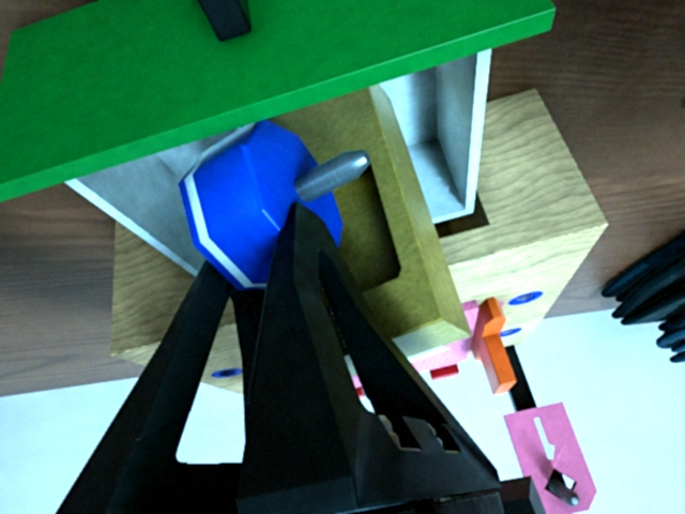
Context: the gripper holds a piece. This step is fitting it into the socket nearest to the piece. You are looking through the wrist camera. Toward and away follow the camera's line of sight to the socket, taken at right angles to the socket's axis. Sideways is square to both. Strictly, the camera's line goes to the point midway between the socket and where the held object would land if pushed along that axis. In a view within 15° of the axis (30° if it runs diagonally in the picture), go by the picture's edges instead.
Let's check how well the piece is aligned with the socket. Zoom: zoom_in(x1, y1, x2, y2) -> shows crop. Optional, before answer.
zoom_in(180, 130, 450, 400)
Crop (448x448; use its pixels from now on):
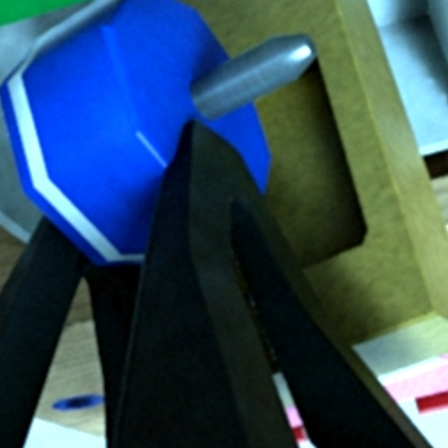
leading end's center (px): [209, 143]
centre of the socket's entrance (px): [270, 160]
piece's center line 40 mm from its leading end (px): [78, 114]
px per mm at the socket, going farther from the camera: 3.9
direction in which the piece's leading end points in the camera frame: [0.45, 0.04, 0.89]
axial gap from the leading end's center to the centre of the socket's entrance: 3.2 mm
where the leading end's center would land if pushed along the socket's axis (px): [218, 149]

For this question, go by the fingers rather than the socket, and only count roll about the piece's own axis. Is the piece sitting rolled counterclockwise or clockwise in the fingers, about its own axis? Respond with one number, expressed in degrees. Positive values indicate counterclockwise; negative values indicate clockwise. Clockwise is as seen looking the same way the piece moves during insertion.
-1

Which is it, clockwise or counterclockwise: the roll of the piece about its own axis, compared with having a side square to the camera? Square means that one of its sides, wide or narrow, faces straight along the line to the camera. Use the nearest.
counterclockwise

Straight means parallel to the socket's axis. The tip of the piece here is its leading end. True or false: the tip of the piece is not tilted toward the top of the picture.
False

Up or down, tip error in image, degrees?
Up 10°

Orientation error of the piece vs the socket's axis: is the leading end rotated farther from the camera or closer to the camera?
farther

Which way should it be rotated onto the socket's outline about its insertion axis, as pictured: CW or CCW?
CCW

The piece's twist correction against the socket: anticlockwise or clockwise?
The twist correction is anticlockwise.

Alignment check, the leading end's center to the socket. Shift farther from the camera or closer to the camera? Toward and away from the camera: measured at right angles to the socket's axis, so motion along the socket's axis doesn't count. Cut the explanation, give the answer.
closer

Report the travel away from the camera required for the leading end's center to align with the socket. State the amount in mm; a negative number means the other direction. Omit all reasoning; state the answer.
-13.4
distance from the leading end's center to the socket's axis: 14.0 mm
